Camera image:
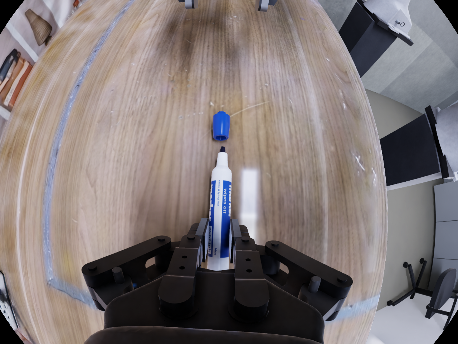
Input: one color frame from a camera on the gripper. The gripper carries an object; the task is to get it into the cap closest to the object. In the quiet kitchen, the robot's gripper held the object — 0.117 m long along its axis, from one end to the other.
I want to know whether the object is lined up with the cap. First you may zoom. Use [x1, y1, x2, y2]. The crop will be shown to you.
[160, 100, 260, 200]
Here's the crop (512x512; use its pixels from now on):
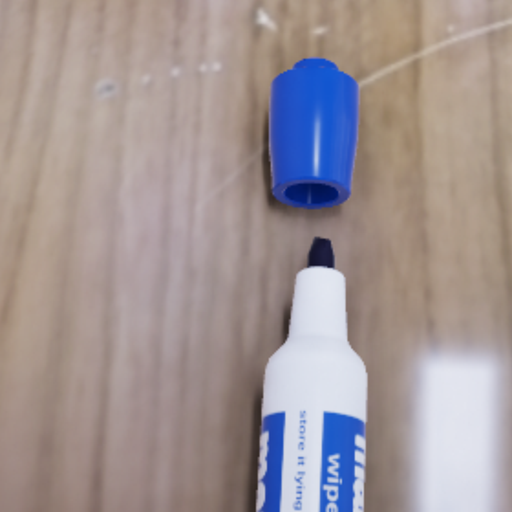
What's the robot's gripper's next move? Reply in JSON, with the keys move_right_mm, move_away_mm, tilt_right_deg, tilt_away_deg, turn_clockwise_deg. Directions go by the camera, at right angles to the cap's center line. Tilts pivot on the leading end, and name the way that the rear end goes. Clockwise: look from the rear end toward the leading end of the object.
{"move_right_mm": -1.8, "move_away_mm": 3.5, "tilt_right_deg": 1, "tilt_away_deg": 4, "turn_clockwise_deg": 0}
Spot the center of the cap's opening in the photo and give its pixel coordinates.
(311,194)
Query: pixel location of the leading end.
(319,234)
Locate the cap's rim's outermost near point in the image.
(311,183)
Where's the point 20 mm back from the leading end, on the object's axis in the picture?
(314,335)
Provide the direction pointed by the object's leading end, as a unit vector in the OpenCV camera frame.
[0.03, -0.96, 0.29]
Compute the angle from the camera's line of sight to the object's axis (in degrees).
65
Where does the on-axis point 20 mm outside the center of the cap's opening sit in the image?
(308,293)
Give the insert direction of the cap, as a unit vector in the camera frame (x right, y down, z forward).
[0.01, -0.98, 0.22]
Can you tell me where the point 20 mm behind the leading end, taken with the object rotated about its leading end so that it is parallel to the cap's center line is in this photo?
(317,338)
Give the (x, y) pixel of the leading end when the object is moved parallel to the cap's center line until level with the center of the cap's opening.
(320,187)
